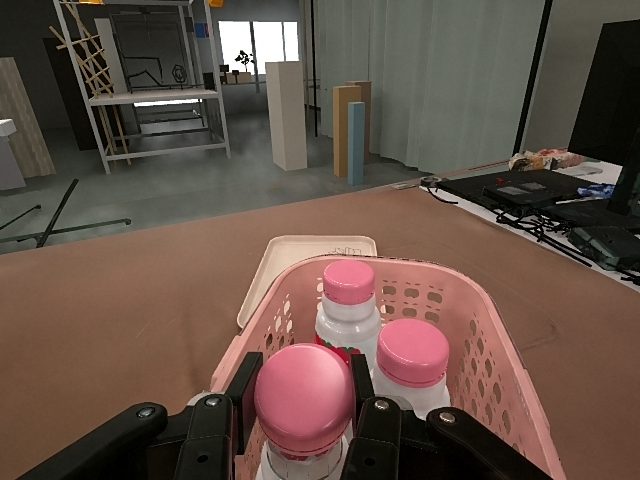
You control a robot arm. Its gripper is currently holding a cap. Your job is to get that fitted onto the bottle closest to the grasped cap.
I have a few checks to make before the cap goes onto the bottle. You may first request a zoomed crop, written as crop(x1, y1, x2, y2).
crop(230, 300, 410, 480)
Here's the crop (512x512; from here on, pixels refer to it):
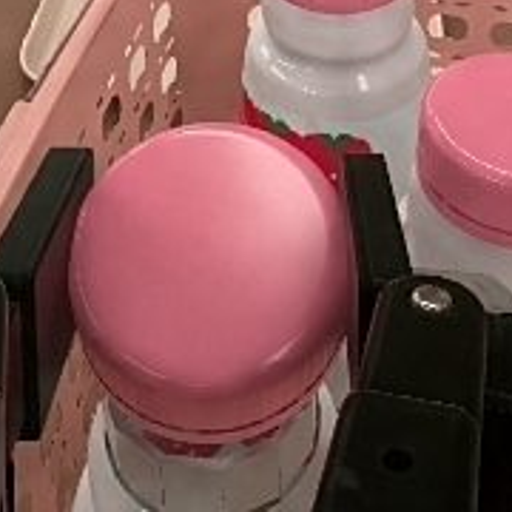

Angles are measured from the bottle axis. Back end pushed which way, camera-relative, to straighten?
Away from the camera.

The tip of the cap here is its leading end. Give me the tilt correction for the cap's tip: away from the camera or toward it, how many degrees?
Toward the camera, 14°

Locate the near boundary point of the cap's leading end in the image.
(225, 442)

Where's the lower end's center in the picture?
(213, 293)

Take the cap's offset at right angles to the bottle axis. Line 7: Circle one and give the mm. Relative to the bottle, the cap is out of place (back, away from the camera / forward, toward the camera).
Forward, toward the camera, 2 mm

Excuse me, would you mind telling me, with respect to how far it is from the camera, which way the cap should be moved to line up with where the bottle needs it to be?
Farther from the camera

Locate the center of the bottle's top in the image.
(208, 358)

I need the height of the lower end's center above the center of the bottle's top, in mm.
17 mm

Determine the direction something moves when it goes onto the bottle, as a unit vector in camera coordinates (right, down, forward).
[0.03, 0.89, 0.45]

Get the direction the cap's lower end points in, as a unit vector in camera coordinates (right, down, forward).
[0.01, 0.76, 0.65]

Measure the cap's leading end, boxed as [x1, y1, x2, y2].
[78, 171, 348, 443]

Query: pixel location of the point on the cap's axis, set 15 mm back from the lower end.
(209, 243)

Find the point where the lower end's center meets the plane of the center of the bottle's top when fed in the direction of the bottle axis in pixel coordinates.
(218, 366)
